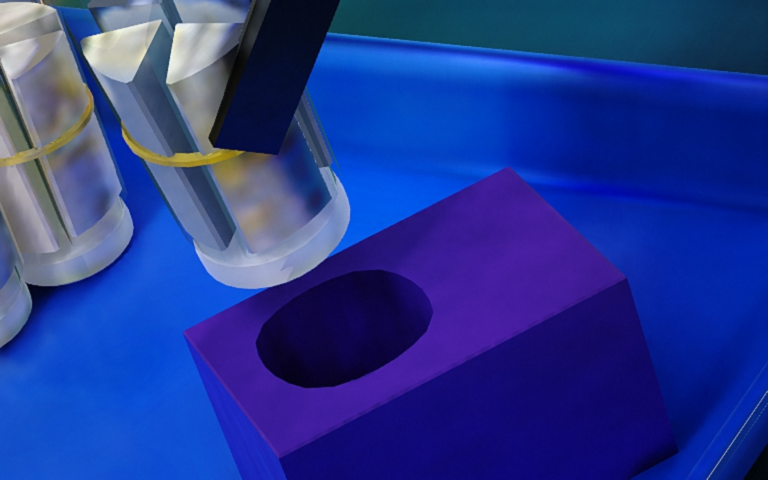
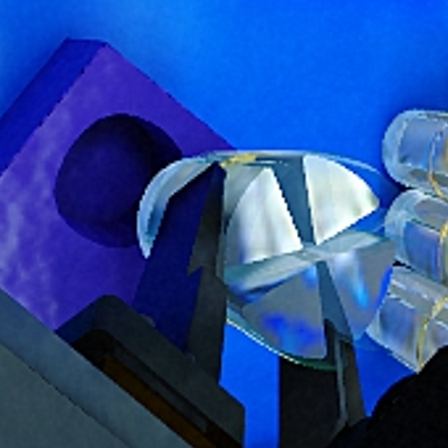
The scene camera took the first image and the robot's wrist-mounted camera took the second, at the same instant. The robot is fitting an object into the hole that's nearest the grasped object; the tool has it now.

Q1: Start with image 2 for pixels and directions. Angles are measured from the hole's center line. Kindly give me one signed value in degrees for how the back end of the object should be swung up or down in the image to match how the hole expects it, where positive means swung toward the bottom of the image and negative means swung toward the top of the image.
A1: +8°
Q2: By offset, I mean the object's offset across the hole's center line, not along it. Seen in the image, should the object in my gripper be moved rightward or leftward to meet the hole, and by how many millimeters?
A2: Leftward, 16 mm
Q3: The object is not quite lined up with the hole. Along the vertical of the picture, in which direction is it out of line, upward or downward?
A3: Downward
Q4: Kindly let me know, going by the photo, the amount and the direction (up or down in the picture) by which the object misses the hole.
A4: Down, 9 mm
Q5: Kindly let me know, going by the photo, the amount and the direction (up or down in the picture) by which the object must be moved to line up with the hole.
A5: Up, 9 mm
